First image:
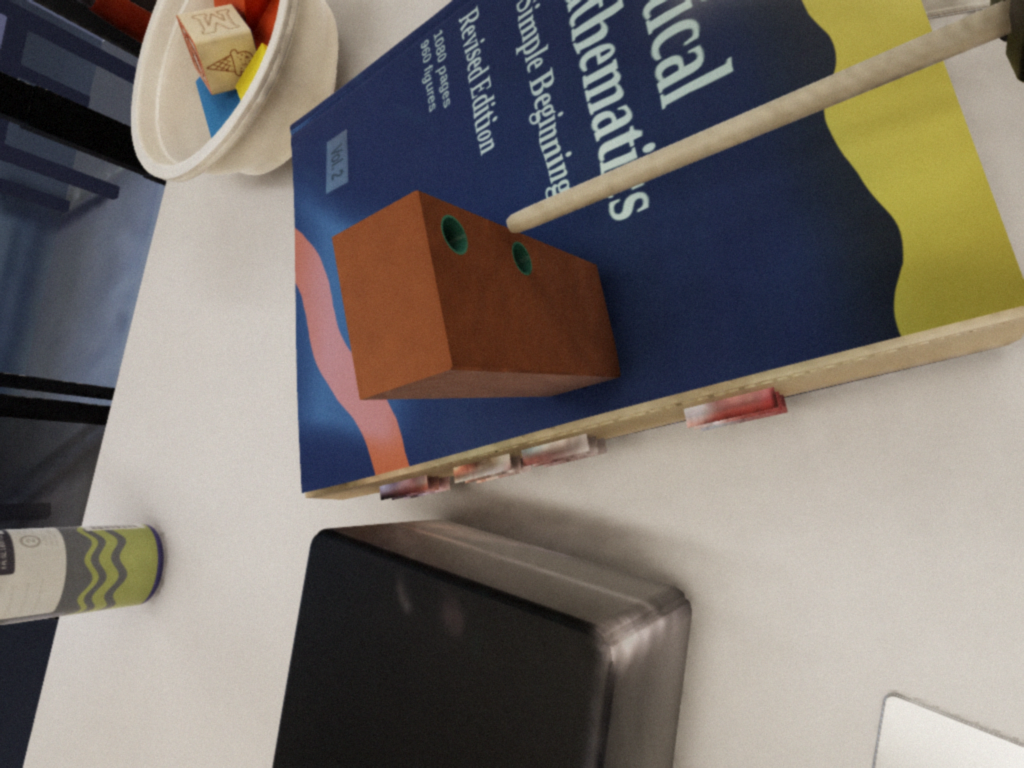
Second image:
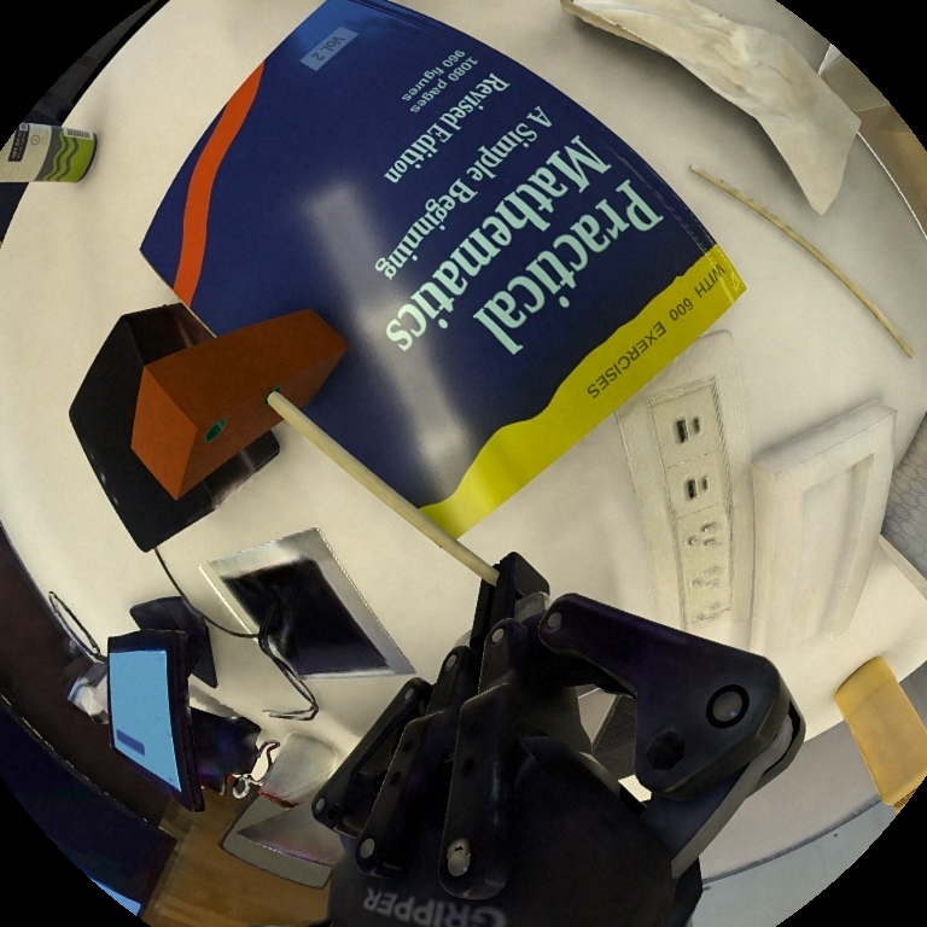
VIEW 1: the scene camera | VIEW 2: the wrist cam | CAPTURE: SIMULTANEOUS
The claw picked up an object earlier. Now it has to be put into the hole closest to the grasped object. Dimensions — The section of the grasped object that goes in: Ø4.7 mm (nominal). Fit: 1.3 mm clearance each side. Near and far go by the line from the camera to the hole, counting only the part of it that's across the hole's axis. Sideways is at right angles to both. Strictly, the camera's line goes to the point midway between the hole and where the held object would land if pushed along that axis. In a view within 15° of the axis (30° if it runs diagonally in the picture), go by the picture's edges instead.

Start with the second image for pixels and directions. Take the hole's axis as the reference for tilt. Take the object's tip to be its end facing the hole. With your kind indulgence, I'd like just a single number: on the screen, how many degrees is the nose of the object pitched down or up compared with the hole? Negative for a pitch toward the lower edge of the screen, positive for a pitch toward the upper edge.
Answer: -3°
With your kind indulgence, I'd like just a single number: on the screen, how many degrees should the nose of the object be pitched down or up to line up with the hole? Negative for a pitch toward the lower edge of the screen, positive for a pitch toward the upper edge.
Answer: +3°
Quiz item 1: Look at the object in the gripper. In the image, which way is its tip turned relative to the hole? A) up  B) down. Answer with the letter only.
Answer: B
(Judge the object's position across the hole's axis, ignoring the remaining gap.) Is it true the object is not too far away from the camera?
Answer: Yes
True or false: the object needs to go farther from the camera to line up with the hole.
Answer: True
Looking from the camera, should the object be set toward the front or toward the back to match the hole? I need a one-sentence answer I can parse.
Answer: It should be set toward the back.
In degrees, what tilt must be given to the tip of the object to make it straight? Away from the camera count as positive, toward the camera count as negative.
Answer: +3°
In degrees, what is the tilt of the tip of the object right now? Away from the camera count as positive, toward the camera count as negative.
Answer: -3°
